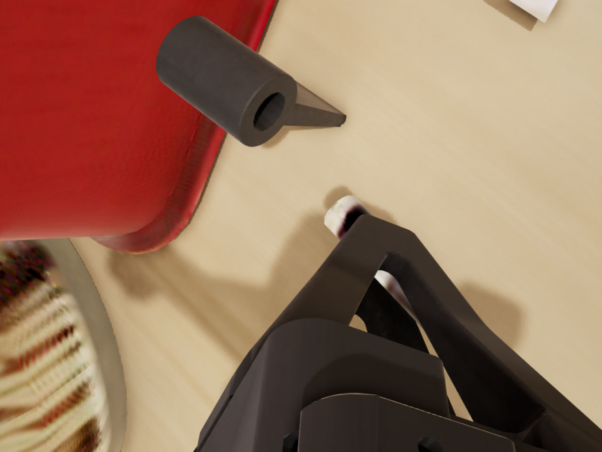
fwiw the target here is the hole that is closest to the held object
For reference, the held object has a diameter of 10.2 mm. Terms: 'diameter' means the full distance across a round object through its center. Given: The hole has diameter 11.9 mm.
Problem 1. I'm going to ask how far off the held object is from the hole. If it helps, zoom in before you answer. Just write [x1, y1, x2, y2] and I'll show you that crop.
[170, 50, 420, 300]
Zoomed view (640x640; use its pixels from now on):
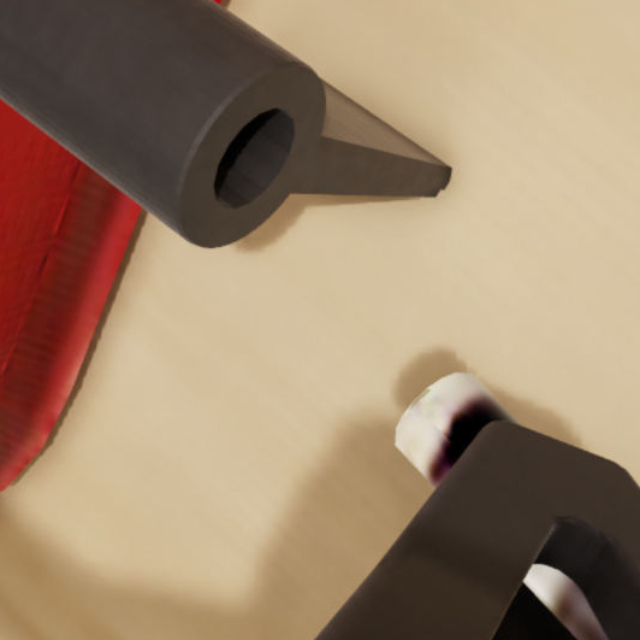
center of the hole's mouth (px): [254, 159]
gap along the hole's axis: 31.4 mm
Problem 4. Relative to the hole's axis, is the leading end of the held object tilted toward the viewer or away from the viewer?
away
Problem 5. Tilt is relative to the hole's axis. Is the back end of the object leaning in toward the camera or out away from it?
toward
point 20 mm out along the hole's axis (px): [396, 261]
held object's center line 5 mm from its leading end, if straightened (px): [464, 431]
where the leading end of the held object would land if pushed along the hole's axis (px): [202, 232]
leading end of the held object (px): [425, 401]
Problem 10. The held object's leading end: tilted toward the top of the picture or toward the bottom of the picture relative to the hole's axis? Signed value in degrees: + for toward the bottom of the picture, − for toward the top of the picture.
-8.2
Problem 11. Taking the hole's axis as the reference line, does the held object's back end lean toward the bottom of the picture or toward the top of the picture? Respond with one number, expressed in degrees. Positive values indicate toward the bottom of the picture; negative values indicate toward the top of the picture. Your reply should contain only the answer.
8.2
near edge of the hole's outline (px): [231, 140]
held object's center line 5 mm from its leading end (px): [458, 436]
